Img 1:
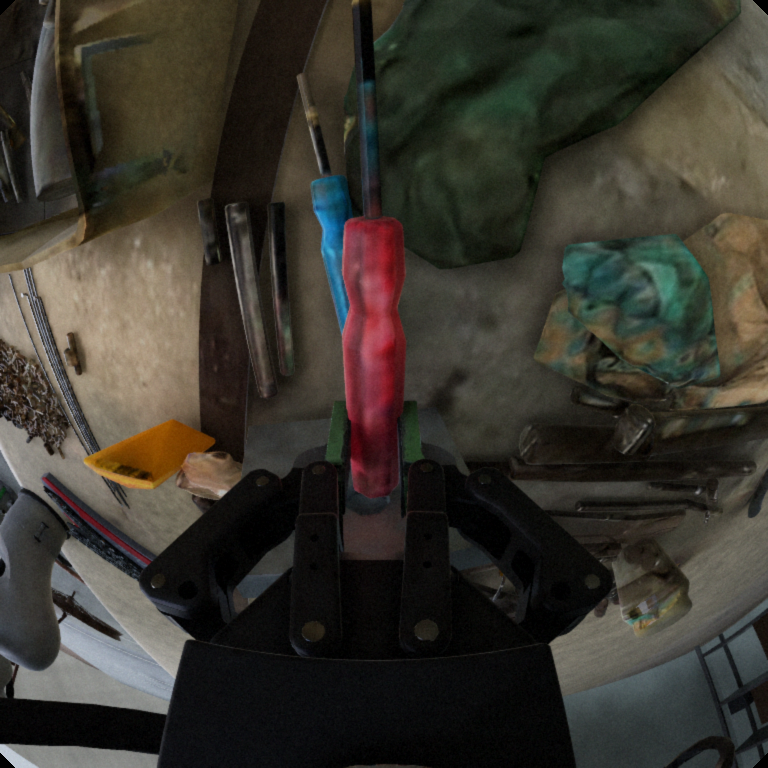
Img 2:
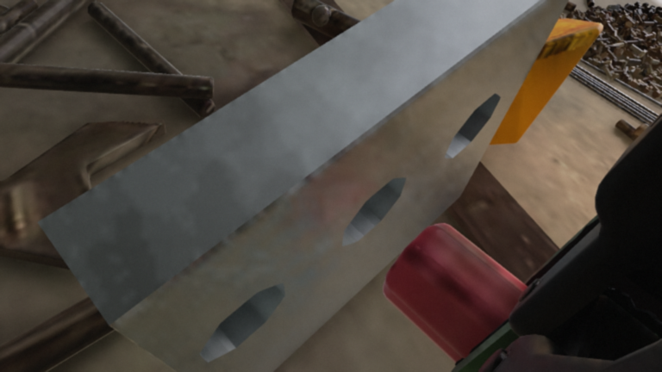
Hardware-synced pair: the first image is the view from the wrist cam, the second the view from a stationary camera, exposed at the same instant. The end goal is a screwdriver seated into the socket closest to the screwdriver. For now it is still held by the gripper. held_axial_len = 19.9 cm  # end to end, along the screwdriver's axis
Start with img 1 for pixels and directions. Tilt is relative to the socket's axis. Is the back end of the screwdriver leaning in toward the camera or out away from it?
toward
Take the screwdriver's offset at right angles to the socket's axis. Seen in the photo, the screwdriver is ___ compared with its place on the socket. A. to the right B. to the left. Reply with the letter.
A
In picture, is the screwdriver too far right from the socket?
Yes
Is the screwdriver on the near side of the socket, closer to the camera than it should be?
Yes
